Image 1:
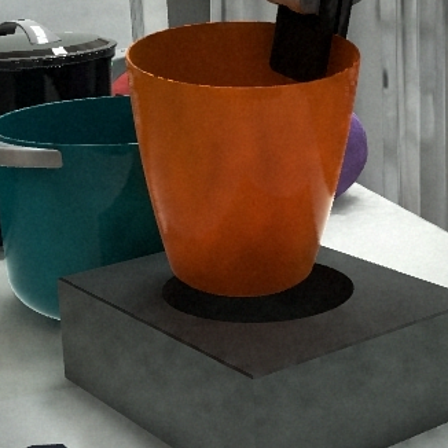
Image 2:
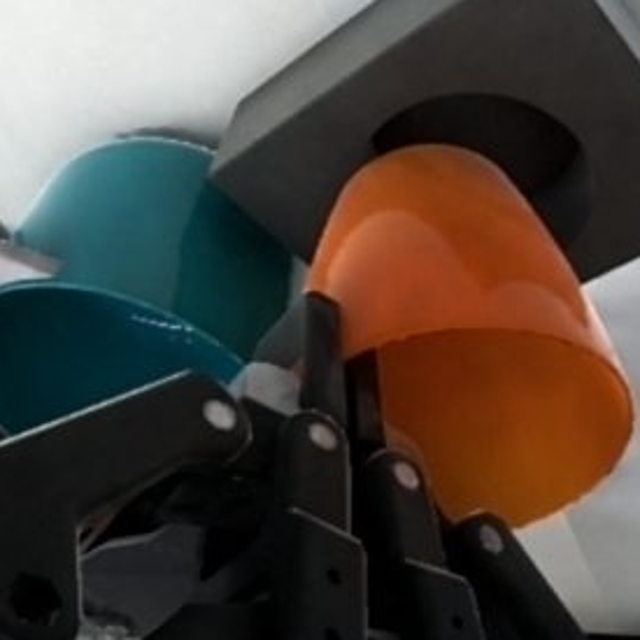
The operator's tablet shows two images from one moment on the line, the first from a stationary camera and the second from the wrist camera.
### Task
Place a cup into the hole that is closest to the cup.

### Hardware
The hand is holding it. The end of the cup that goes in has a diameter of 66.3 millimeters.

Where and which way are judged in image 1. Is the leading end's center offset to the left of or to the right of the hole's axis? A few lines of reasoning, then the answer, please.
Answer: Leading end at (241,264), hole at (257,287)
Gap along the axis ≈ 4.5 mm
Pushed straight in, it lands at (241,275)
Its miss has a component of 15.3 px to the left
Scale that way ≈ 2.81 px/mm
Offset = 15.3 / 2.81 = 5.4 mm
Answer: Left
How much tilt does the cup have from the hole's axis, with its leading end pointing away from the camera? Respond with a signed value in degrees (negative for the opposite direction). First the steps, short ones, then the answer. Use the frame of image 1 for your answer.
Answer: If it were straight, the cup would be seen about 71° from end-on
It's seen about 63° from end-on
Its back end leans 71 - 63 = 8° nearer to the camera, so its leading end points further from the camera
Answer: 8
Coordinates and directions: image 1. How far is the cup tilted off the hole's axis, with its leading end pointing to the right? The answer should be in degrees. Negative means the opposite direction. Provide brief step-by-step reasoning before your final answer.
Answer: Leading end at (241,264)
50 mm back along its center line: (241,133)
If it were straight, that would be at (237,127)
The difference has a component of 4.4 px to the right
At about 2.91 px/mm, that's 4.4 / 2.91 = 1.5 mm
Its back end leans asin(1.5 / 50) = 2° that way, so its leading end points to the left
Answer: -2
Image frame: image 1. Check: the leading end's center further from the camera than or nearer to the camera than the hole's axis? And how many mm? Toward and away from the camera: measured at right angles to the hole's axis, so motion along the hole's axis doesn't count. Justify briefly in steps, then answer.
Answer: Image 1: leading end at (241,264), hole at (257,287)
Image 2: leading end at (426,219), hole at (474,195)
Let g be the gap along the axis, d the offset away from image 1's camera, and s the offset to the right in image 1
s ≈ -5.4 mm
In image 1 it looks 8.6 mm out along the axis: 0.94 g + 0.34 d = 8.6
In image 2 it looks -13.0 mm across the axis (right is positive): -1.0 d - 0.02 s = -13.0
Solving: g = 4.4 mm, d = 13.1 mm
Answer: 13.1 mm further
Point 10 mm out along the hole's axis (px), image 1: (256,260)
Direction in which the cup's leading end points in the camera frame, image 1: [0.01, 0.90, 0.44]
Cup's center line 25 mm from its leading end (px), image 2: (434,280)
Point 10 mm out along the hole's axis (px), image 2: (473,219)
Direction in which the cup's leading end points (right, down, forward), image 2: [-0.03, -0.62, 0.78]
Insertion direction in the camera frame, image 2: [0.12, -0.65, 0.75]
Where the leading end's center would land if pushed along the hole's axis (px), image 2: (427,209)
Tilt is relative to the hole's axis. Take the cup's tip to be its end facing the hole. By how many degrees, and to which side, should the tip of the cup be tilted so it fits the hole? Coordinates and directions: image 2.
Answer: 9° to the right
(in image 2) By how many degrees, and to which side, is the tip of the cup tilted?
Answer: 9° to the left
